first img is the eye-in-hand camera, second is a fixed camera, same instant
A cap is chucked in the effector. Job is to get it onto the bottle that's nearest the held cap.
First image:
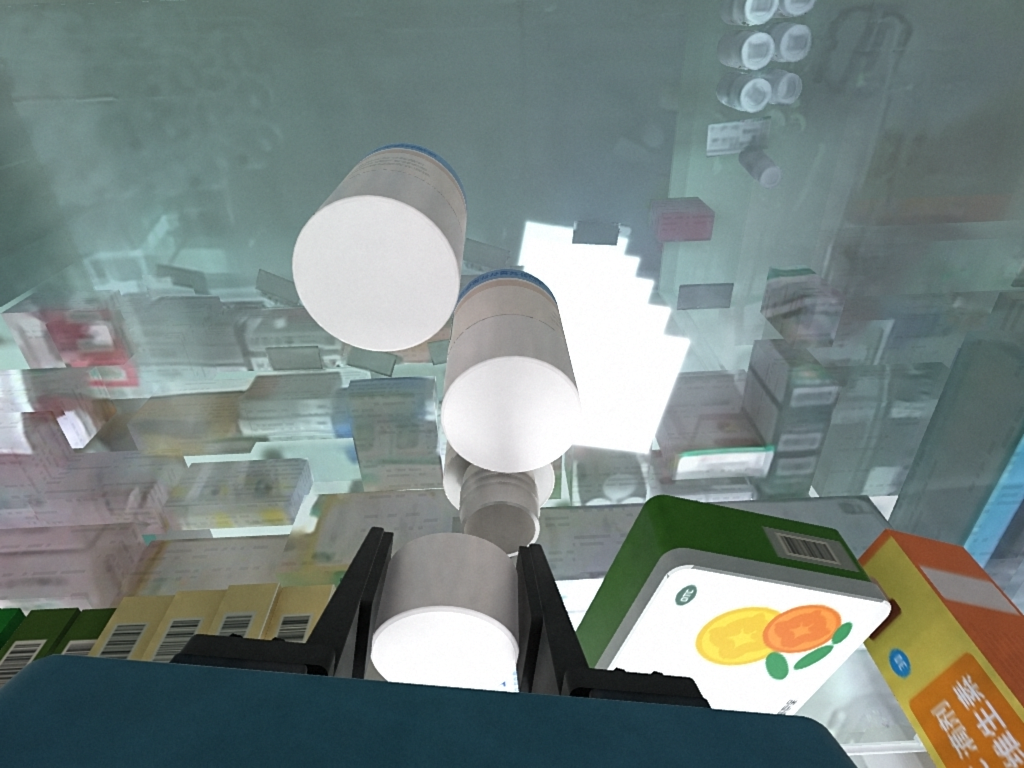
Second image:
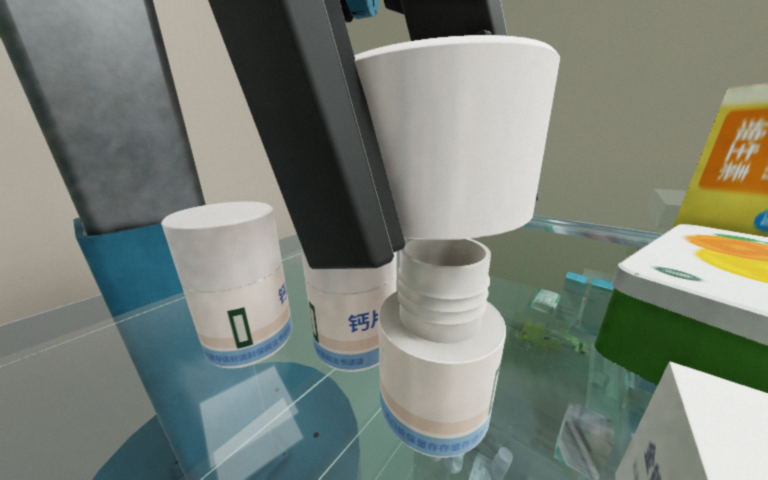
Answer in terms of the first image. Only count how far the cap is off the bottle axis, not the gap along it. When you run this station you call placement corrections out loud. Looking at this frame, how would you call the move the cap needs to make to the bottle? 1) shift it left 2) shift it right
2

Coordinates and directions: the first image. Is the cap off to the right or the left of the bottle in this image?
The left

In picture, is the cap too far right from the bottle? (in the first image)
No

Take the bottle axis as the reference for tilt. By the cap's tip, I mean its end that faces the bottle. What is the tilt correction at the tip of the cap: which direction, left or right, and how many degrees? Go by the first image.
Left, 1.6°

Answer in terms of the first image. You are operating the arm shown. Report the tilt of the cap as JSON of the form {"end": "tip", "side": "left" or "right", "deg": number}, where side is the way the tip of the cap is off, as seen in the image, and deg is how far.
{"end": "tip", "side": "right", "deg": 1.6}

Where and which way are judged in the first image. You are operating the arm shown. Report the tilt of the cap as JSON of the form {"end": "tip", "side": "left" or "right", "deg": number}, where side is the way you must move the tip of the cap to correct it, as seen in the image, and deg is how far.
{"end": "tip", "side": "left", "deg": 1.6}

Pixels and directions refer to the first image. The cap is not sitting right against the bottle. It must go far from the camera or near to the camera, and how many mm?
Near to the camera, by 4 mm.

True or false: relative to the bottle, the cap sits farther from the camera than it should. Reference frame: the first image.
True
